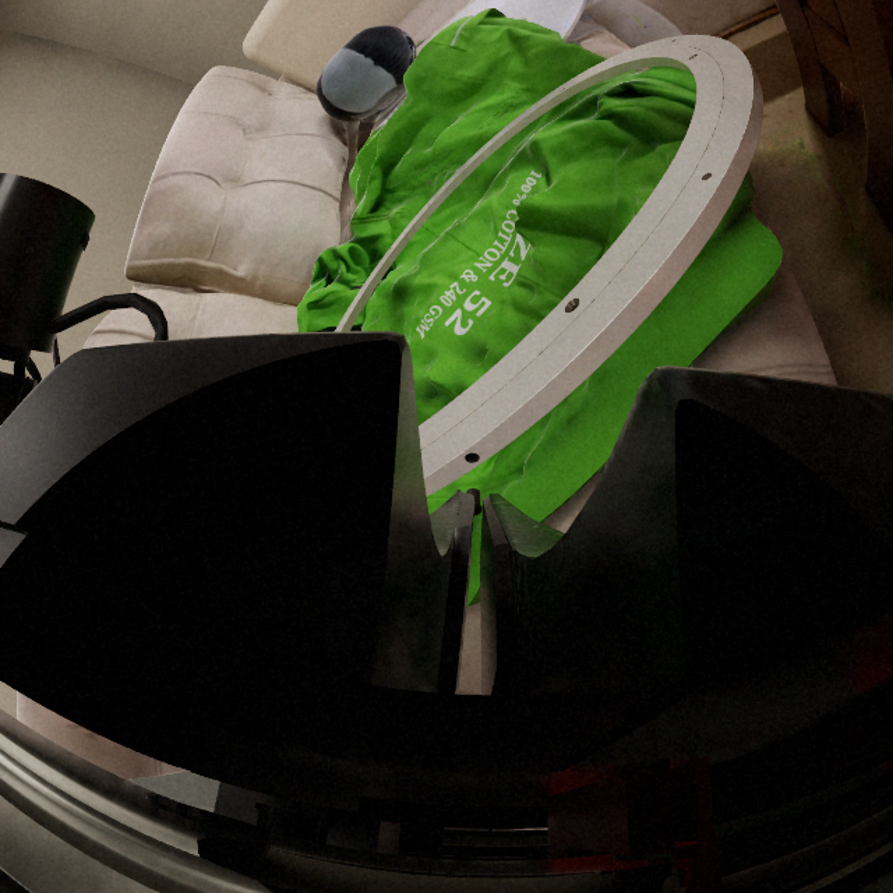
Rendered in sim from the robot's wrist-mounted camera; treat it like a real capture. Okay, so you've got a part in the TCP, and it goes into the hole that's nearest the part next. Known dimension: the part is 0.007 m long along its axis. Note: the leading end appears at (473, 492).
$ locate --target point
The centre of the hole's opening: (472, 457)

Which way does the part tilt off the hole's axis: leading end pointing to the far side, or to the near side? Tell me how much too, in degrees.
Hard to tell from this view: somewhere between 29 degrees to the near side and 3 degrees to the far side. A closer look or another angle would help.
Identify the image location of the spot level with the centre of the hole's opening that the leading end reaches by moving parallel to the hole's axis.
(472, 471)
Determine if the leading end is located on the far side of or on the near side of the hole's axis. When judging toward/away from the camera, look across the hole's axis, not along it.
far side
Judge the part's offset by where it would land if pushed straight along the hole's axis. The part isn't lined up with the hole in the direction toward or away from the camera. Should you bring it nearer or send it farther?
Nearer
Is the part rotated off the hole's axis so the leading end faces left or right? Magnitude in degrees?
Can't tell exactly from this view: probably between 6 degrees left and 26 degrees right. I'd look again from closer, or from another side.
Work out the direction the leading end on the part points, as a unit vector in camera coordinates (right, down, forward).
[0.02, -0.75, 0.66]
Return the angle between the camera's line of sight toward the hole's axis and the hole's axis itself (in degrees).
48 degrees
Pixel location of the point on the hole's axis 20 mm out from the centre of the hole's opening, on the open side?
(473, 512)
